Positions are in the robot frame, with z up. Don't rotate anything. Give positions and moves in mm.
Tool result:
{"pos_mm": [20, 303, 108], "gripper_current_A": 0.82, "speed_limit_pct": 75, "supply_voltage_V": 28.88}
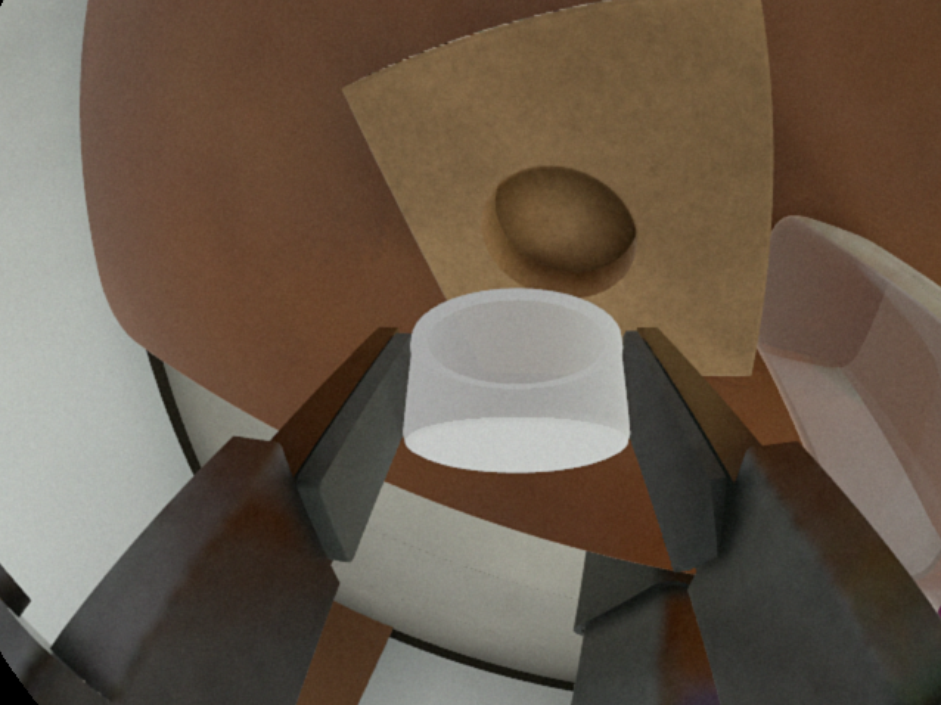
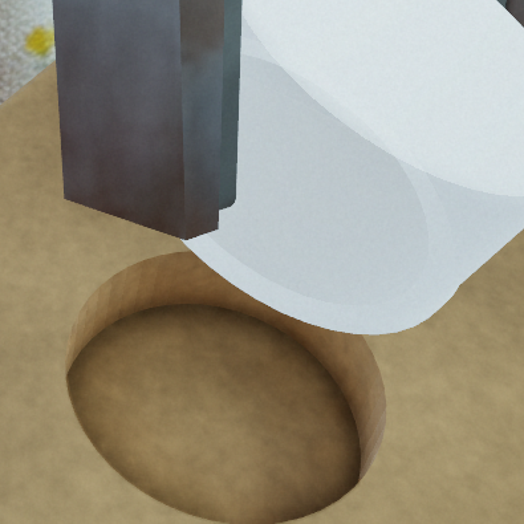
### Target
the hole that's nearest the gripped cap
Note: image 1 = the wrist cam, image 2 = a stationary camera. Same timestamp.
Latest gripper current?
0.82 A
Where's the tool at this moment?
[20, 303, 108]
